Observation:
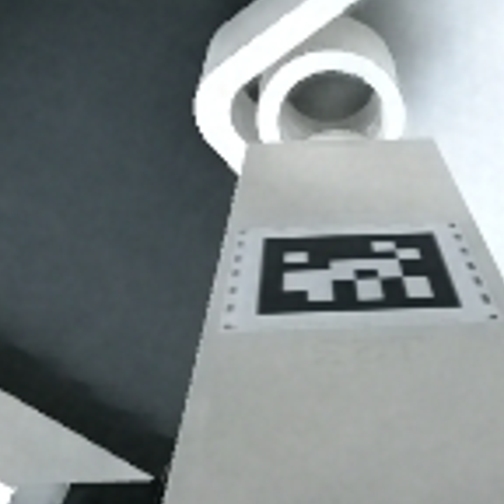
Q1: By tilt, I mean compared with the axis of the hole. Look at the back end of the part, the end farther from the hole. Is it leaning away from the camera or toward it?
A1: Toward it
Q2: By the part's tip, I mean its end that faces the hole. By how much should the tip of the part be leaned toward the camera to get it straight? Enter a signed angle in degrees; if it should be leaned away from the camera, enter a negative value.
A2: 10°
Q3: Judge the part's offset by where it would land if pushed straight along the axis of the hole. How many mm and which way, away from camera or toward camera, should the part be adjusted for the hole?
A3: 1.8 mm away from the camera.
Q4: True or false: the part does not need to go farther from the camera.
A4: False
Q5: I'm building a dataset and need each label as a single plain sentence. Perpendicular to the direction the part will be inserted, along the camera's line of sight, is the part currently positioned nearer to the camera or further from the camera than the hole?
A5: It is positioned nearer to the camera.
